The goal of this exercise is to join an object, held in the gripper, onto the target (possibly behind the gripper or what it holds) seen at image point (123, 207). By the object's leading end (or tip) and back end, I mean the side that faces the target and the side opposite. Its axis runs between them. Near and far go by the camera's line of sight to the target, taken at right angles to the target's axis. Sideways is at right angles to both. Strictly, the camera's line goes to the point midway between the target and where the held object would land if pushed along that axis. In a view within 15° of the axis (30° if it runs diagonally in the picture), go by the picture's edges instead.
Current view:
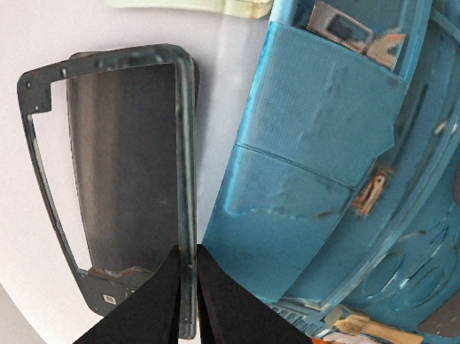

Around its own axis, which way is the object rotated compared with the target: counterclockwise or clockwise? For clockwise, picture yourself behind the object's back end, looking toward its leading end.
counterclockwise
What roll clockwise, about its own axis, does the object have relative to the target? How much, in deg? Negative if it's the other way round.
-10
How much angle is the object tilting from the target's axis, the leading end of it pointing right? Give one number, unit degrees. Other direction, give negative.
-1
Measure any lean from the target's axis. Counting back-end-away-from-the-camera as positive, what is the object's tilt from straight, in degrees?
-5 degrees
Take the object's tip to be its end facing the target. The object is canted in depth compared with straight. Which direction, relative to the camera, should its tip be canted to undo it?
Toward the camera
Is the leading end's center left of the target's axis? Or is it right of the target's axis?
right
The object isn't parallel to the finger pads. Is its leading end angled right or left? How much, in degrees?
Unclear from this view: somewhere between 7° right and 40° right. A closer look or another angle would help.
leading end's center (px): (114, 235)
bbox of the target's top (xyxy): [62, 52, 209, 306]
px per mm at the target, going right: 1.8
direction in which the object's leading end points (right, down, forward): [0.28, -0.51, 0.81]
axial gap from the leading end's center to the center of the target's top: 17.8 mm
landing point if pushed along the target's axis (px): (132, 215)
